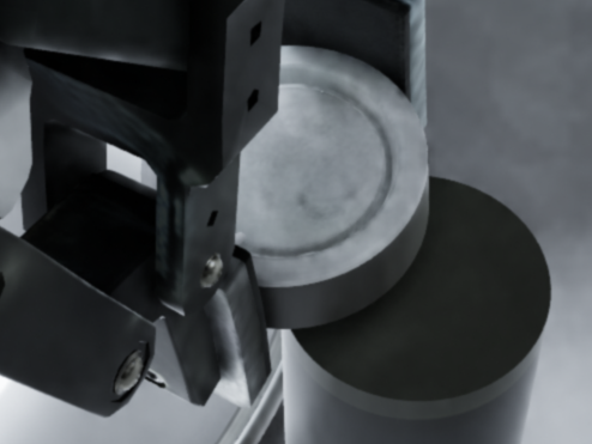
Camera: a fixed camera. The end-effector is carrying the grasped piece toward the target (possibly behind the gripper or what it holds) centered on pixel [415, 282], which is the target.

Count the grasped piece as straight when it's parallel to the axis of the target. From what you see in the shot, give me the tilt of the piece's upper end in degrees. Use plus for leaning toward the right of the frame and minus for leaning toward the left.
-4°
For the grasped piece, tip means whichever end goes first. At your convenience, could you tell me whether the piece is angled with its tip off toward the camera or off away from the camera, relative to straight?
Away
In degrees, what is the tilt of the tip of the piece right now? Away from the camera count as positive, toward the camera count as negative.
+4°
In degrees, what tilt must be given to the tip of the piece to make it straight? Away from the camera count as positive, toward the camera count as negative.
-4°
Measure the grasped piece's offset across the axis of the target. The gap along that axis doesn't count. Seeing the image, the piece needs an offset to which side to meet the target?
The right
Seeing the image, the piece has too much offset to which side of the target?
The left
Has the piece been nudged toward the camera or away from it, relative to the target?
Away from it
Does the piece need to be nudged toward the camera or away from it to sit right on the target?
Toward it
